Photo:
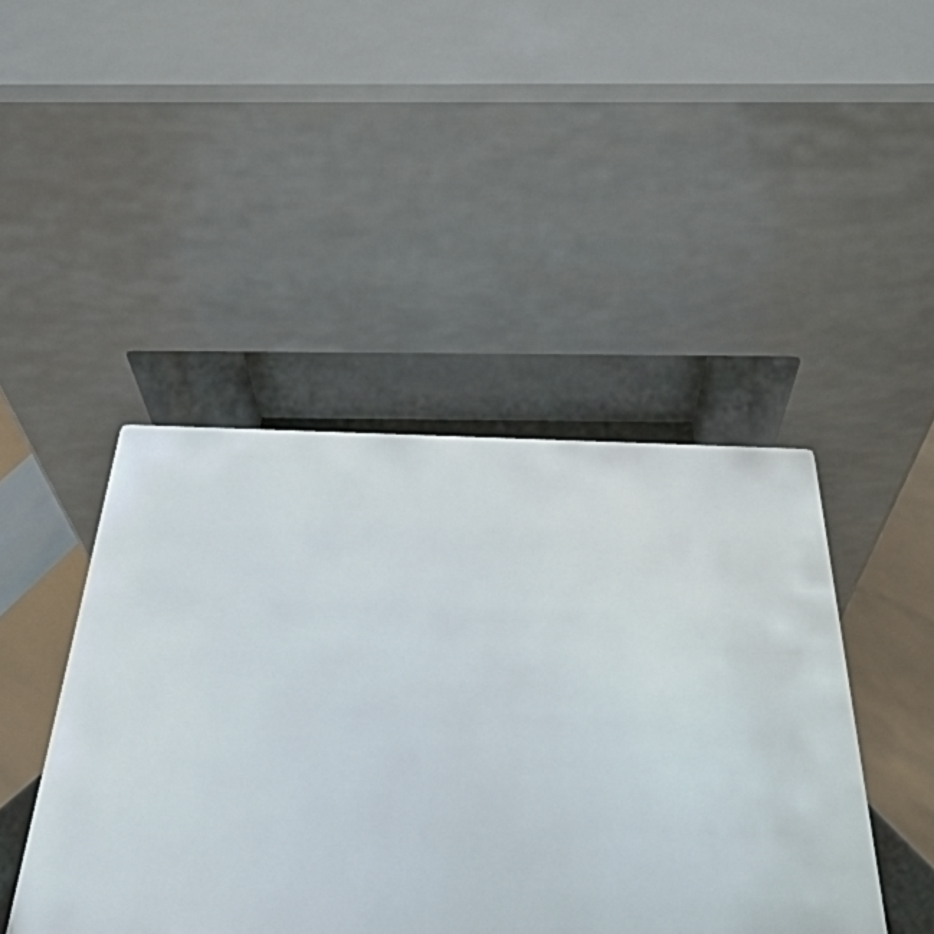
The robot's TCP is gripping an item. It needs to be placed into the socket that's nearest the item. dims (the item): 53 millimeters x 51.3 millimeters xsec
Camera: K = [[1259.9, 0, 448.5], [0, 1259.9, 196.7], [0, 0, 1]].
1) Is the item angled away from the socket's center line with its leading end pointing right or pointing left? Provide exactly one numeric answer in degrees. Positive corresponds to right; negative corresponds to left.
+1
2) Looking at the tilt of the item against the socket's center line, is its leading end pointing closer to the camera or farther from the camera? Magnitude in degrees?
4° closer
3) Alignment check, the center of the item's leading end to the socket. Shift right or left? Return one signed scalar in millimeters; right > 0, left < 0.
+0.2
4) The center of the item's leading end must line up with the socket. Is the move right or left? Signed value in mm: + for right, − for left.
+0.2
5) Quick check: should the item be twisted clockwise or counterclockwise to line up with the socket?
counterclockwise
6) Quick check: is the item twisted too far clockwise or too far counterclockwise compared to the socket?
clockwise
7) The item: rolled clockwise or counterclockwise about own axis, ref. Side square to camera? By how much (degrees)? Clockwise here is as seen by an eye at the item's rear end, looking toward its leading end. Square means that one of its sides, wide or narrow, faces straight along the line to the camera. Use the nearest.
0°
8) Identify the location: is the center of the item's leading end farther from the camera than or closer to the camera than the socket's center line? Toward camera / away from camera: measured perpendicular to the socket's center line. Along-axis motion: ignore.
Closer
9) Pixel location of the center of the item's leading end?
(462, 562)
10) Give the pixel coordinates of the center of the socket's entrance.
(465, 513)
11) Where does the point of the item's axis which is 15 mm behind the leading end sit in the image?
(456, 732)
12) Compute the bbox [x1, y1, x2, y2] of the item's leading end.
[120, 416, 814, 666]
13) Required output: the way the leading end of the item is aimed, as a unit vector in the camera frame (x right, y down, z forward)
[0.04, -0.78, 0.62]
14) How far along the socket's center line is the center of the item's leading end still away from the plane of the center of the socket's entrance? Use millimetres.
7.9 mm
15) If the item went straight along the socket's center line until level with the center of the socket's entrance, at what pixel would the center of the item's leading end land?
(464, 486)
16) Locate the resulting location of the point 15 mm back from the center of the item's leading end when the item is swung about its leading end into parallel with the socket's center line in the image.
(458, 728)
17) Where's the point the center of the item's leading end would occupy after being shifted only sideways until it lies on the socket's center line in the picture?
(464, 588)
